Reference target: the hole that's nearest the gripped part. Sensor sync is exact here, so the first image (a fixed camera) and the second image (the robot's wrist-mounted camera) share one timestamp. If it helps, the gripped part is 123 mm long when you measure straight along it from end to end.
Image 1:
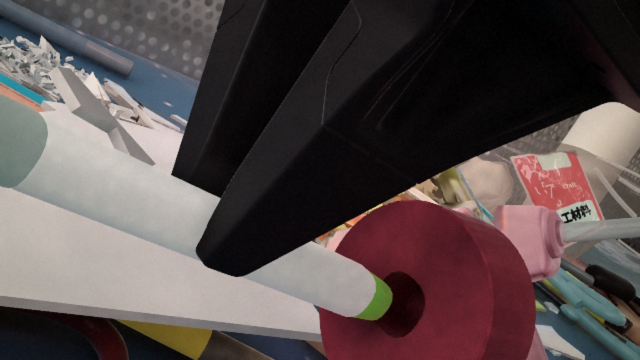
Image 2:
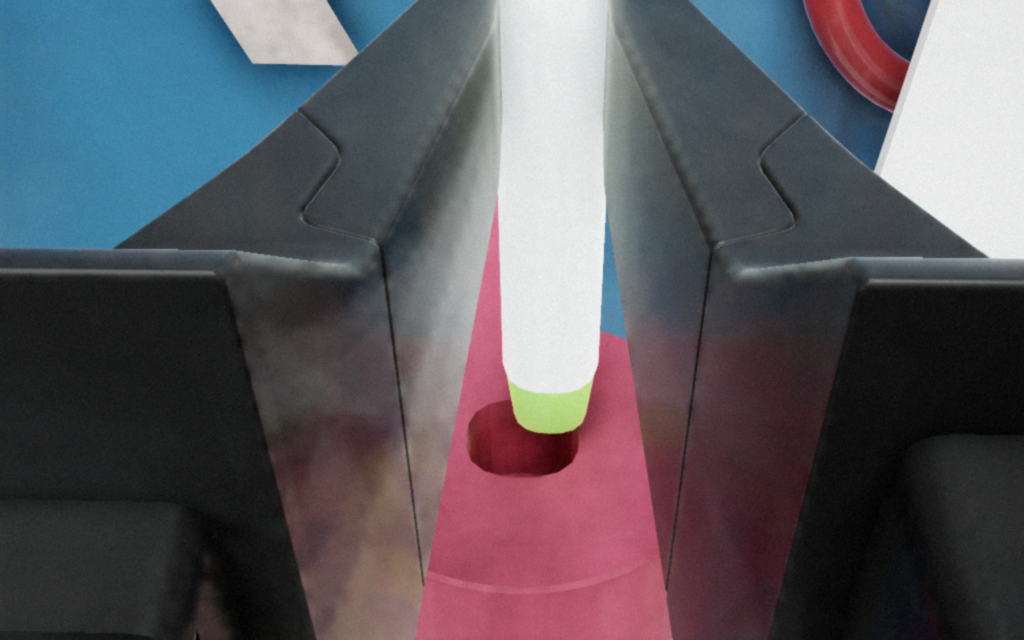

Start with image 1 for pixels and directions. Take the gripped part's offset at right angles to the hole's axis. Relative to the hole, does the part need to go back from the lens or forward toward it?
Forward toward the lens, 3.9 mm.
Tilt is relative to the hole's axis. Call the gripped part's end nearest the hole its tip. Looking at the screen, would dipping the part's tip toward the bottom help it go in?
No
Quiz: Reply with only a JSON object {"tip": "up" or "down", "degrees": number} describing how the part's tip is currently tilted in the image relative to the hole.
{"tip": "down", "degrees": 8}
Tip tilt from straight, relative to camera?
4° away from the camera.
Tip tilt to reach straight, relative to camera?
4° toward the camera.
